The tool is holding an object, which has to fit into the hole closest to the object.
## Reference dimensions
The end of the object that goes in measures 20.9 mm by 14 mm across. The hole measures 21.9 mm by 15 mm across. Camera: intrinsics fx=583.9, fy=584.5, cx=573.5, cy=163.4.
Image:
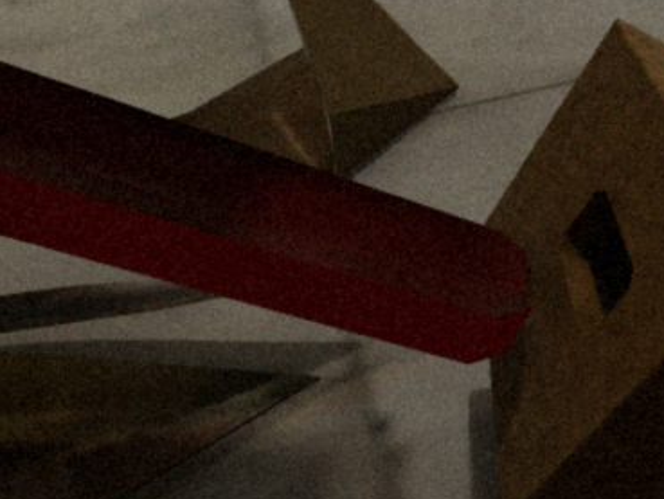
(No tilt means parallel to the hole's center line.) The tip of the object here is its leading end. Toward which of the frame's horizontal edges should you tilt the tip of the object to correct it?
Toward the top edge
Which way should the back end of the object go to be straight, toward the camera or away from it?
Toward the camera, by 12°.
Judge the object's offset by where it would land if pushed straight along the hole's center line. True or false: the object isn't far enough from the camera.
False
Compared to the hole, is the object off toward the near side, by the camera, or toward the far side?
Toward the far side, 10 mm.
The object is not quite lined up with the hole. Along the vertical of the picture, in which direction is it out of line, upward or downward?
Downward
